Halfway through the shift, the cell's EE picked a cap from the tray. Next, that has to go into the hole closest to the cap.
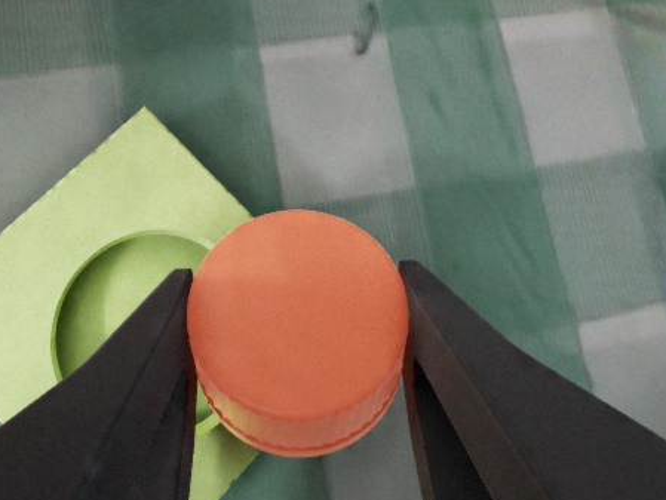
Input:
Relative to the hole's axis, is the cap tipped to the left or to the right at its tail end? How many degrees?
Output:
left, 13°

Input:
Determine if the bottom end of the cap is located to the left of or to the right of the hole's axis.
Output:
right

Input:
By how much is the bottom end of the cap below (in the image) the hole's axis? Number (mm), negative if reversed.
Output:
1.7

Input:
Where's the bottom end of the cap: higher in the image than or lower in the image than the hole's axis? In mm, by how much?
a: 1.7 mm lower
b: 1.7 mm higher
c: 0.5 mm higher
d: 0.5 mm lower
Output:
a

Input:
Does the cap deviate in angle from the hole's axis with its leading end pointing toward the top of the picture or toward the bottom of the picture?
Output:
down

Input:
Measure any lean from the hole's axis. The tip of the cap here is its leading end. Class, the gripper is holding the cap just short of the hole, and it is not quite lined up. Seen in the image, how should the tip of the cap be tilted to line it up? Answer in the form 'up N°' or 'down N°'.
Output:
up 24°
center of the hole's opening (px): (159, 334)
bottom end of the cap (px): (298, 346)
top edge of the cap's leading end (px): (298, 253)
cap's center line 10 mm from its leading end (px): (297, 321)
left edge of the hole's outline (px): (50, 335)
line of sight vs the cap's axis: 21°
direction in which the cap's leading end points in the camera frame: [0.04, 0.63, 0.78]

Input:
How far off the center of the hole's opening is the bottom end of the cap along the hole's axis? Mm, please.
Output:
Can't tell exactly when looking along the axis: probably 2 to 16 mm. A side view would settle it.
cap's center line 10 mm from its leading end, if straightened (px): (314, 350)
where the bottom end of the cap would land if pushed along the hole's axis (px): (286, 343)
